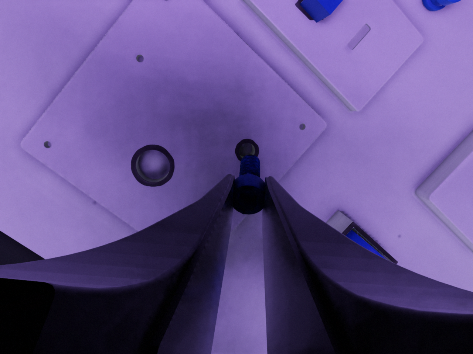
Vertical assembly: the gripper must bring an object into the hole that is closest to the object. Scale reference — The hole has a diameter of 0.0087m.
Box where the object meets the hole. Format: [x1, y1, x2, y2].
[210, 110, 310, 210]
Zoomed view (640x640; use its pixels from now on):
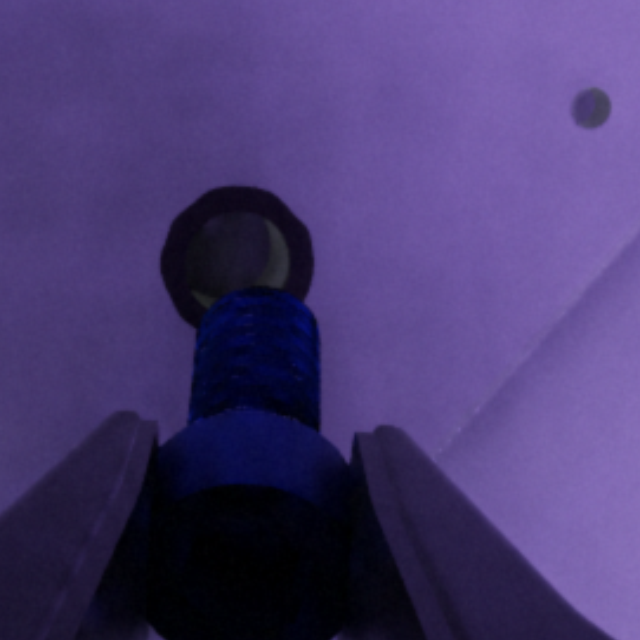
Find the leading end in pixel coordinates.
(258, 336)
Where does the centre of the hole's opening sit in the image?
(237, 264)
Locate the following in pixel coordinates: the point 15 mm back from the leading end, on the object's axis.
(251, 455)
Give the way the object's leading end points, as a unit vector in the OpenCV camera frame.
[0.06, -0.52, 0.85]
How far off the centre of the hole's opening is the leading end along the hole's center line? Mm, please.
Can't tell exactly when looking along the axis: probably 18 to 36 mm. A side view would settle it.
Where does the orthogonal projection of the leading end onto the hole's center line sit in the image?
(310, 338)
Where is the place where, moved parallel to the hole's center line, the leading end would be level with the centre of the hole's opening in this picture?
(194, 263)
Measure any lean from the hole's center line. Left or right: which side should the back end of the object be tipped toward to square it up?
Right
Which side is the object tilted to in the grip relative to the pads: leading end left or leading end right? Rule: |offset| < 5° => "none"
none
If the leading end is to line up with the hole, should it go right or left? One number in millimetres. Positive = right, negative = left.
4
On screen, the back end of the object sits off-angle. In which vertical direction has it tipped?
Down
